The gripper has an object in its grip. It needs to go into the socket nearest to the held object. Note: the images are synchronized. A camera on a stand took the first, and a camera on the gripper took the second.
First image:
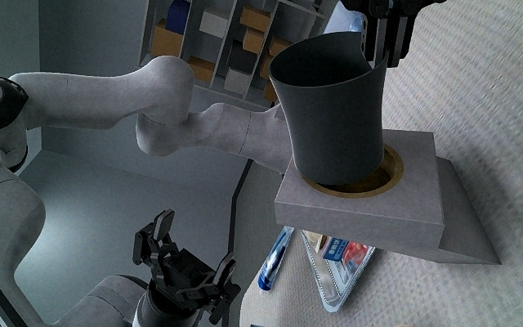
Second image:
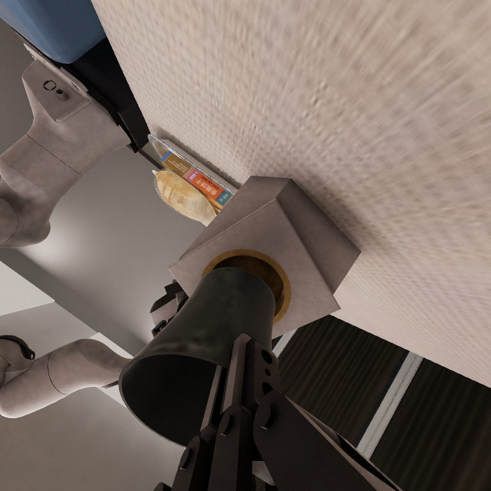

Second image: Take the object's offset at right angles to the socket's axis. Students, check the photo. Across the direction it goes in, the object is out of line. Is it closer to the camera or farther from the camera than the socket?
Farther
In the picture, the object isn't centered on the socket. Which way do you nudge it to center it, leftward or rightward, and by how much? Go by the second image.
Rightward, 7 mm
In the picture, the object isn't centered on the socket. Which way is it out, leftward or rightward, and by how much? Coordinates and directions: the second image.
Leftward, 7 mm
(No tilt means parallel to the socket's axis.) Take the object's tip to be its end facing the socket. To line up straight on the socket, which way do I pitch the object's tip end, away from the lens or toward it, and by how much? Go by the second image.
Away from the lens, 8°
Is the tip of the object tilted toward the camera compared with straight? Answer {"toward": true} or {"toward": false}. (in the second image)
{"toward": true}
